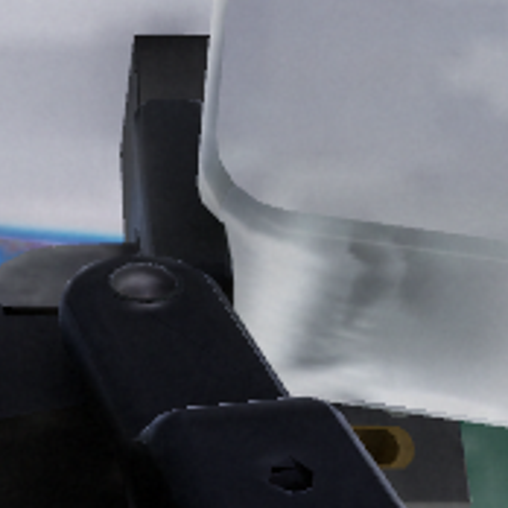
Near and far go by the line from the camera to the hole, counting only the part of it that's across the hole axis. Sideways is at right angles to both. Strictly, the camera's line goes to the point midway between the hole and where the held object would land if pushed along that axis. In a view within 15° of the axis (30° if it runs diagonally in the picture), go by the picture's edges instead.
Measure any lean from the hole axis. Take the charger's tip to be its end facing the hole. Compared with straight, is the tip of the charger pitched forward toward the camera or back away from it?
The tip is pitched back away from the camera.

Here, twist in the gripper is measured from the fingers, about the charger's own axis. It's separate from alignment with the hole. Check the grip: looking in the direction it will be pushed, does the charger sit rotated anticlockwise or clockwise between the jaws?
It sits rotated clockwise between the jaws.

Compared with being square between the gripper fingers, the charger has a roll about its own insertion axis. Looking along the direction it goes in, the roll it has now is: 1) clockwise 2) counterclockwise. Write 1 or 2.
1

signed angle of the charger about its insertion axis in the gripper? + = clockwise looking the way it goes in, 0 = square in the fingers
+5°

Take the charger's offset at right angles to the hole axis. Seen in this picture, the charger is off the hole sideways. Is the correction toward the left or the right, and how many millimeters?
Toward the right, 0.7 mm
